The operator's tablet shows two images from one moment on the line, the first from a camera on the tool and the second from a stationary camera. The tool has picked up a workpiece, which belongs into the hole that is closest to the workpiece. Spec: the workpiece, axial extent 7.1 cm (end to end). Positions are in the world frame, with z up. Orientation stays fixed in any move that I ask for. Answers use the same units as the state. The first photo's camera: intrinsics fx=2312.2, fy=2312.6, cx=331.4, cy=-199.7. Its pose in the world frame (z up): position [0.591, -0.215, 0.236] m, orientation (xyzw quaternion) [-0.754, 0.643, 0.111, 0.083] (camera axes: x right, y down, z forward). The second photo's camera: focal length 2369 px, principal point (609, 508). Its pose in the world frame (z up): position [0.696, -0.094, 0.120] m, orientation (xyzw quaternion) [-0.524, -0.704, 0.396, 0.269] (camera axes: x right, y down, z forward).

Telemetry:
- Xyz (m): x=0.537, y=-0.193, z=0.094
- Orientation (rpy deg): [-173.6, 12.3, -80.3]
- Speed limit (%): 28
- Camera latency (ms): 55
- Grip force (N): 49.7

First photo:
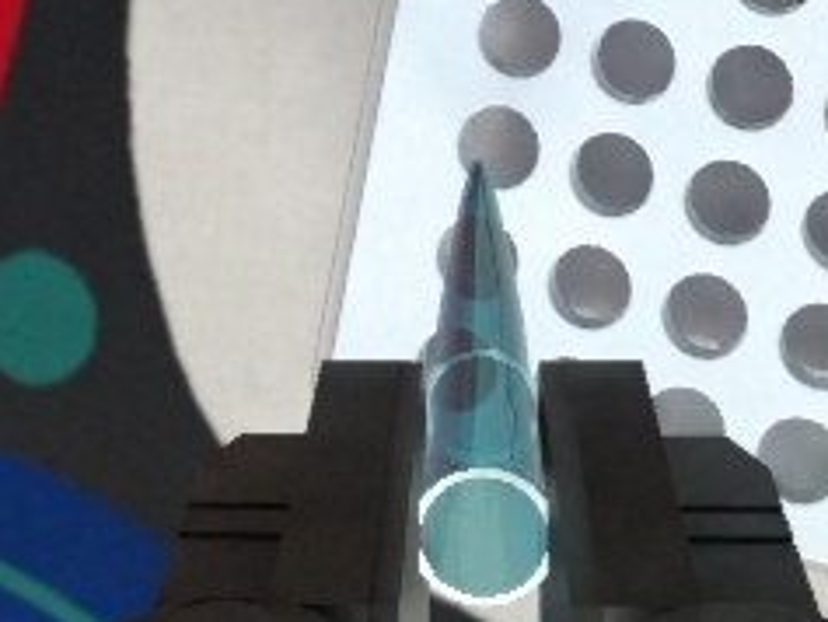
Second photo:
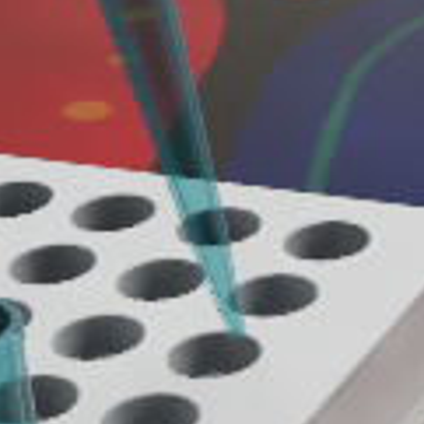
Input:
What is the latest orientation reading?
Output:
[-173.6, 12.3, -80.3]
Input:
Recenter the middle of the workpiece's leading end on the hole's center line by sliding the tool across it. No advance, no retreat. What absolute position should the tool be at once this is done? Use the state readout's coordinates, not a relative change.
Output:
x=0.539, y=-0.194, z=0.094
